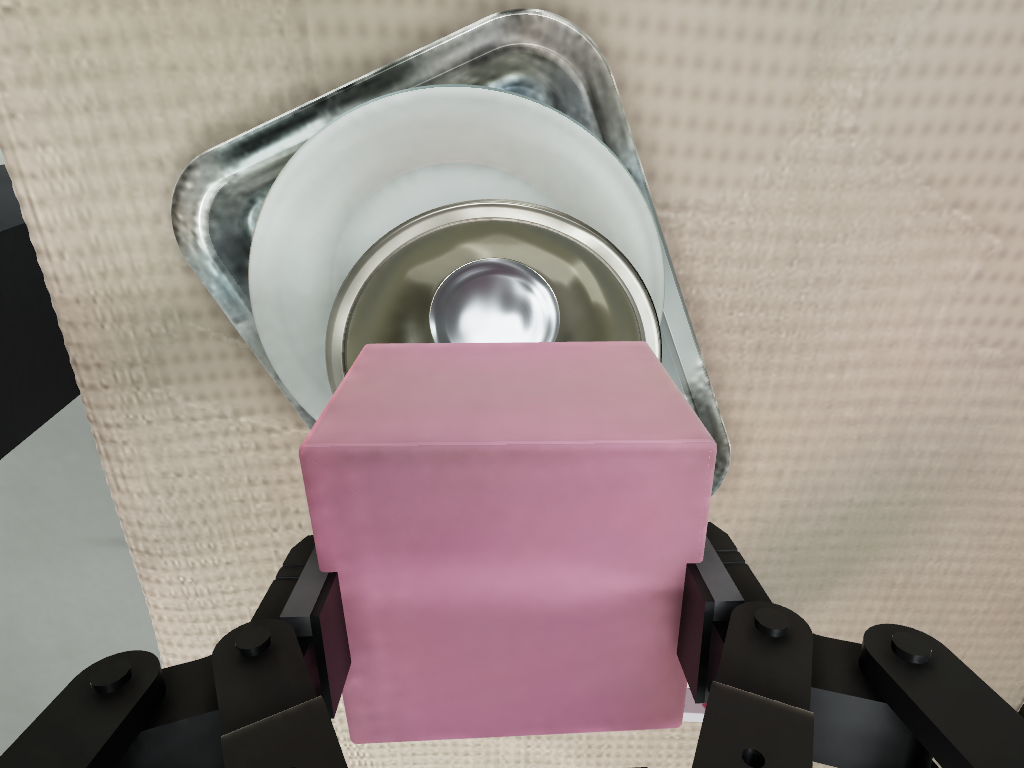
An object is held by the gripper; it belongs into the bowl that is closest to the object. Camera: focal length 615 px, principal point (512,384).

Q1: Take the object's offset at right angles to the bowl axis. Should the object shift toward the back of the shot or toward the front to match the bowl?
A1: Toward the back

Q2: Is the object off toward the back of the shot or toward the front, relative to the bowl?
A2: Toward the front

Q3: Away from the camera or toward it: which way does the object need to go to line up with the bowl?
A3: away

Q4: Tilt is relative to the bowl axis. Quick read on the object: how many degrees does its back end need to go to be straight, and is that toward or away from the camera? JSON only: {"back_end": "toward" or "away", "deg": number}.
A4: {"back_end": "away", "deg": 5.8}

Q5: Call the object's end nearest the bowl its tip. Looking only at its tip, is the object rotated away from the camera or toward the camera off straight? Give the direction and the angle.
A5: Away from the camera, 5.8°

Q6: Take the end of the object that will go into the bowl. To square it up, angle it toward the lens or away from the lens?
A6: Toward the lens

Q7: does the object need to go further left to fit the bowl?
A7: yes
